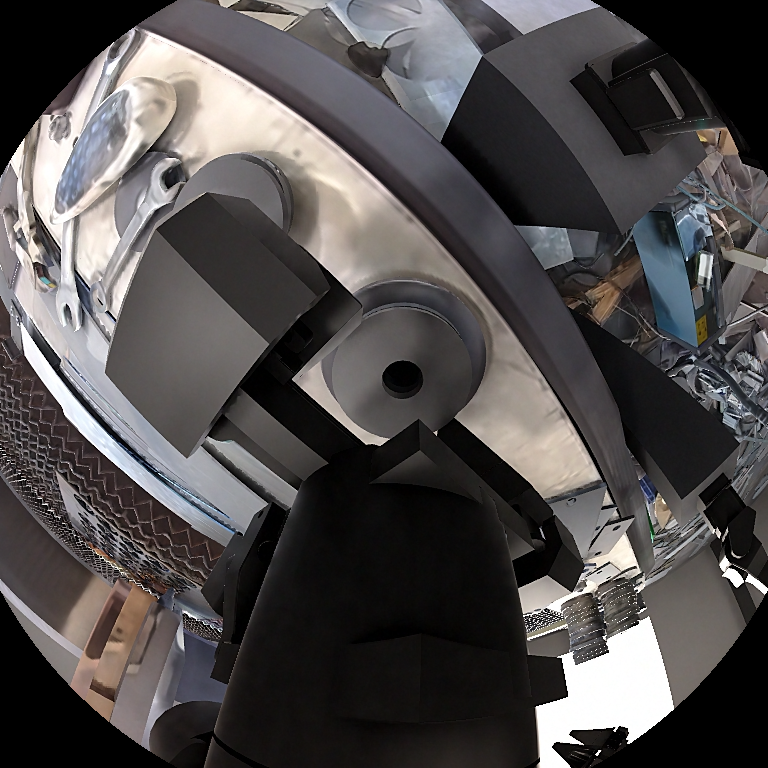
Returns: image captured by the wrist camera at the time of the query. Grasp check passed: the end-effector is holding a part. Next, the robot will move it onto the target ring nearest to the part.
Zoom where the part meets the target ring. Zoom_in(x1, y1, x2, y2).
zoom_in(280, 230, 500, 450)
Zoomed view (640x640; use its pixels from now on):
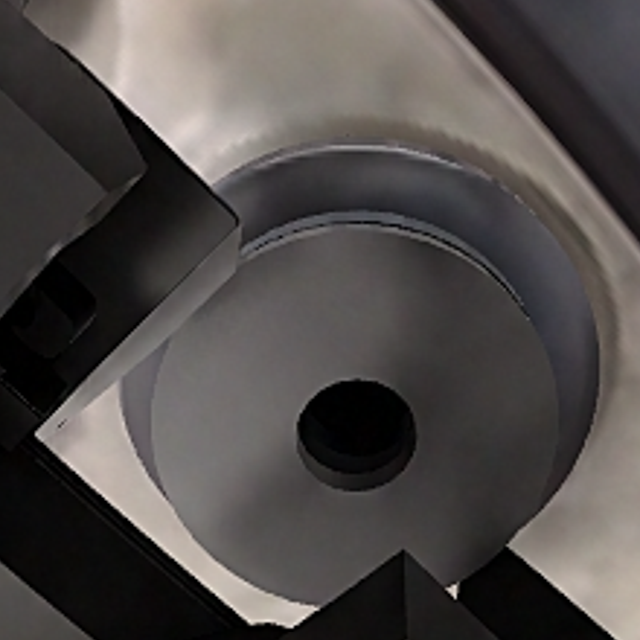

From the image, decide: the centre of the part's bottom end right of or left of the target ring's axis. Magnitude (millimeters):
left, 0.5 mm

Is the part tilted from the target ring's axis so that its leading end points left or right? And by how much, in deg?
left, 2°

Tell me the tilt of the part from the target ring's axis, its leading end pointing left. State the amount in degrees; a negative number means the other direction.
2

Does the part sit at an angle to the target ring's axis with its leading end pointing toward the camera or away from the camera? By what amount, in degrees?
away, 6°

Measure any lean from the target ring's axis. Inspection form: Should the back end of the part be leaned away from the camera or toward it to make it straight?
The back end should be leaned 6° away from the camera.

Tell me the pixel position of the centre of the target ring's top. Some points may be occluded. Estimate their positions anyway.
(357, 407)

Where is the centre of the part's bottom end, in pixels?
(355, 421)

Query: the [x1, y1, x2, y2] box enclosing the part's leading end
[158, 224, 548, 588]

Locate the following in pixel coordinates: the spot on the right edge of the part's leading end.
(548, 420)

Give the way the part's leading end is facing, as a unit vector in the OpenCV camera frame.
[0.02, -0.40, 0.92]

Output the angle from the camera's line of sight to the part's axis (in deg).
22°

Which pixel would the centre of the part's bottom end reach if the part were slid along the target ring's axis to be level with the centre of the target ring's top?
(355, 405)
